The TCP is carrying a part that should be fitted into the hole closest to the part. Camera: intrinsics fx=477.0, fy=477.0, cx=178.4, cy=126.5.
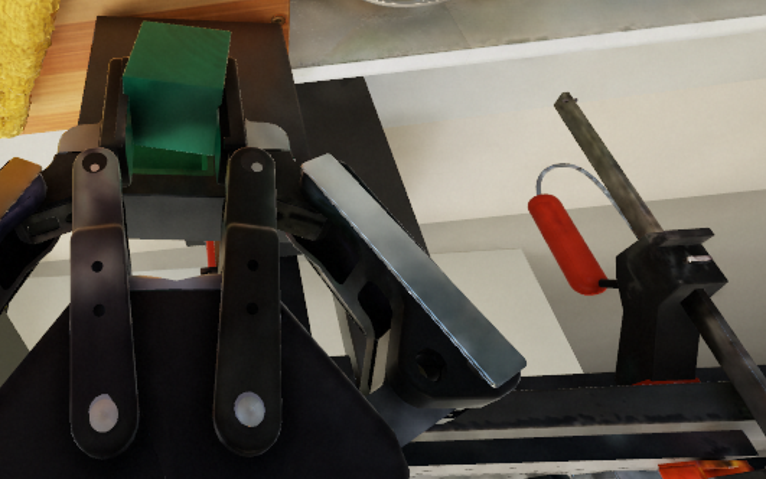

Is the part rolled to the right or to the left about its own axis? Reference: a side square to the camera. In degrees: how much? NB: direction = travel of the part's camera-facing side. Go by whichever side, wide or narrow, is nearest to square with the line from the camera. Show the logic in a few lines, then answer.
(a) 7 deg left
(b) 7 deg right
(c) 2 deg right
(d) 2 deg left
Across its leading end, its midline runs from (135, 113) to (218, 125)
Square to the camera, that would run from (134, 117) to (218, 121)
So it's rolled about 7° to the left
Answer: a

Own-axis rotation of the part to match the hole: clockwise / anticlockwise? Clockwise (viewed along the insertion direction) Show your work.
Across its leading end, its midline runs from (135, 113) to (218, 125)
Matched to the hole, that would run from (134, 118) to (218, 120)
So it's rolled about 9° clockwise
Answer: Anticlockwise

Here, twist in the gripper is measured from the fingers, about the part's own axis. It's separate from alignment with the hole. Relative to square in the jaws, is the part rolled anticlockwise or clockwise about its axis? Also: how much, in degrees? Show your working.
Across its leading end, its midline runs from (135, 113) to (218, 125)
Square in the fingers, that would run from (134, 118) to (218, 120)
So it's rolled about 10° clockwise
Answer: 10 deg clockwise

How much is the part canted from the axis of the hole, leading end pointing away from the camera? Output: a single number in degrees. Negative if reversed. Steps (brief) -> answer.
Leading end at (176, 119)
20 mm back along its center line: (178, 75)
If it were straight, that would be at (179, 78)
The difference has a component of 3.0 px further from the camera
At about 2.21 px/mm, that's 3.0 / 2.21 = 1.4 mm
Its tail end leans asin(1.4 / 20) = 4° that way, so its leading end points nearer to the camera
Answer: -4

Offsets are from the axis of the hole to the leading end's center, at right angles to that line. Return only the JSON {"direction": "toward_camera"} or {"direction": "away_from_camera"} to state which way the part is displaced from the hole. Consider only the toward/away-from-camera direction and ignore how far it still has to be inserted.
{"direction": "toward_camera"}

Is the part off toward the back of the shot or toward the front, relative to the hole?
Toward the front

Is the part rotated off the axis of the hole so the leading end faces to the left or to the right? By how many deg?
1 deg right

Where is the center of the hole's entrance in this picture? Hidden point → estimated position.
(164, 134)

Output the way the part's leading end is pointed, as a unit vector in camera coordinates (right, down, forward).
[-0.04, 0.69, 0.72]

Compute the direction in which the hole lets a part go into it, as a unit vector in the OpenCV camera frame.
[-0.05, 0.64, 0.77]

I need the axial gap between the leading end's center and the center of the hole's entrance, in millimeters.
16.0

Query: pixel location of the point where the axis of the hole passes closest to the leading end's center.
(166, 106)

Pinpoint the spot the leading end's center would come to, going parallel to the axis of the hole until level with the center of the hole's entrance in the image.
(174, 147)
